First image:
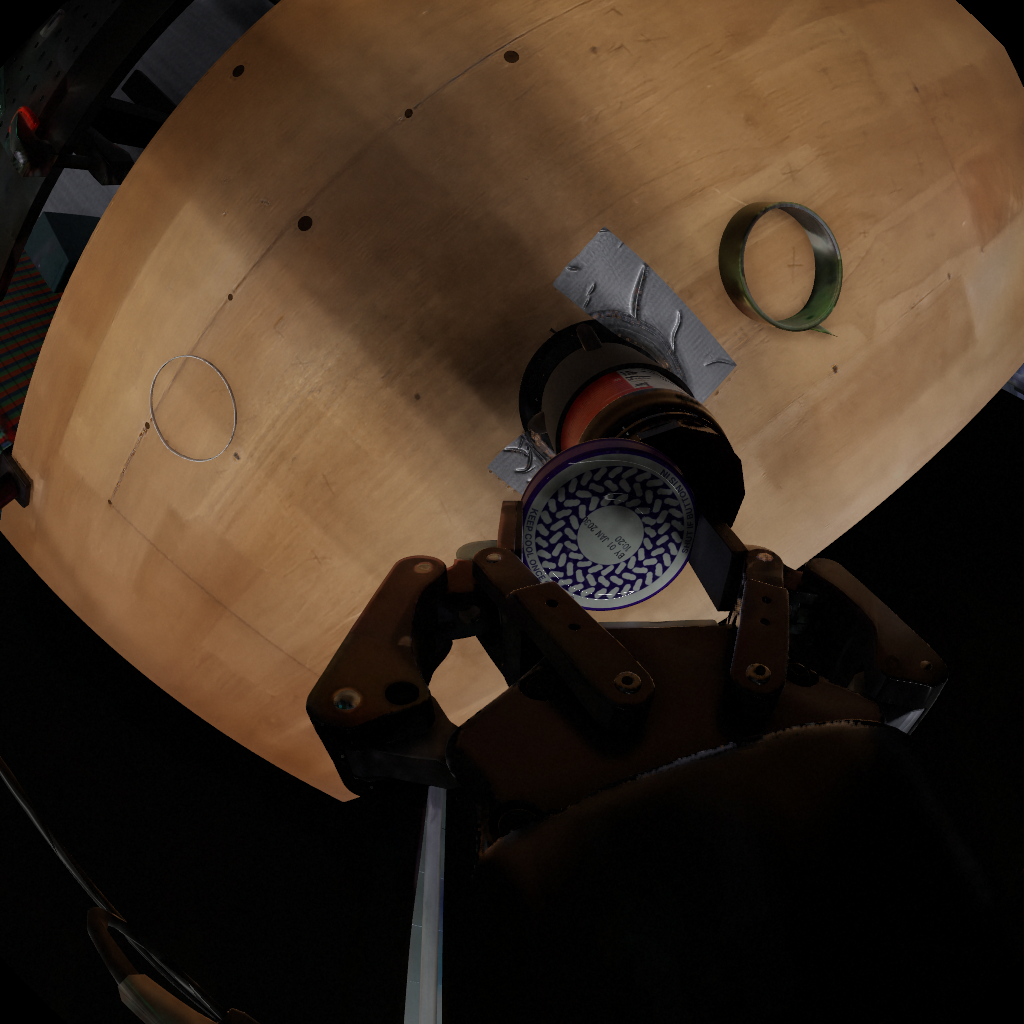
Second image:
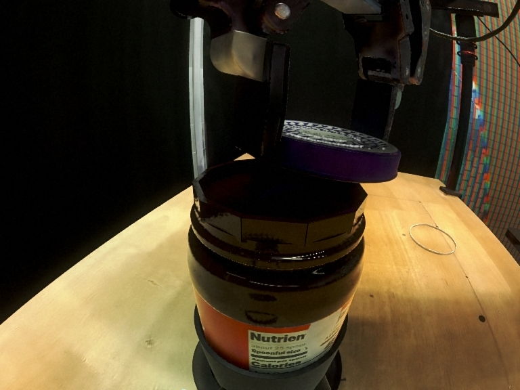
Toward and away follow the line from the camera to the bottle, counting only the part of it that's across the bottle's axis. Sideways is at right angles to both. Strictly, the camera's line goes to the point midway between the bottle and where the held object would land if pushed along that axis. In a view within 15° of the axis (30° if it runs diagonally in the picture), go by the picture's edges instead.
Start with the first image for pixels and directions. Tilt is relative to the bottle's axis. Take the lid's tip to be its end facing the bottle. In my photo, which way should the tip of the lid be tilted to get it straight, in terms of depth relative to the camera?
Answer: Toward the camera
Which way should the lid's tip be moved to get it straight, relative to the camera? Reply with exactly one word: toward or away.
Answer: toward
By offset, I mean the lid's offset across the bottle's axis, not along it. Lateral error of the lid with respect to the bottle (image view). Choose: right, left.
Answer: Left
